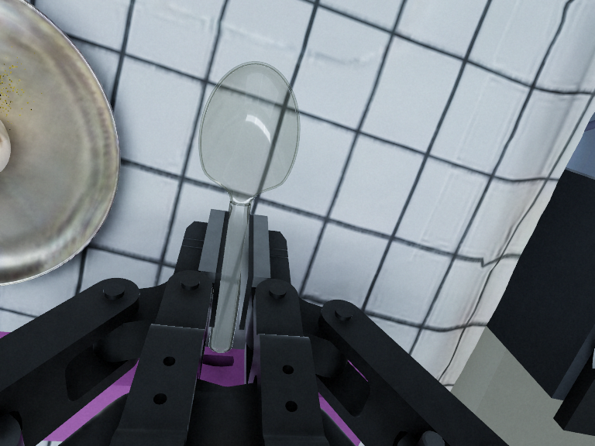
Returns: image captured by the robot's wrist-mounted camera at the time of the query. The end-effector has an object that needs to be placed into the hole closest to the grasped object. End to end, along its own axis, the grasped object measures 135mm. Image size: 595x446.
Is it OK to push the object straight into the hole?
Not yet. Shift the object 2.2 mm towards the camera. Then slide it straight in.
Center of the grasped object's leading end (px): x=219, y=352
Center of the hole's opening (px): x=217, y=360
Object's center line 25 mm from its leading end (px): x=224, y=316
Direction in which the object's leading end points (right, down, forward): [-0.18, 0.78, 0.60]
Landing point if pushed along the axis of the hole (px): x=219, y=356
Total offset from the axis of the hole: 2.2 mm
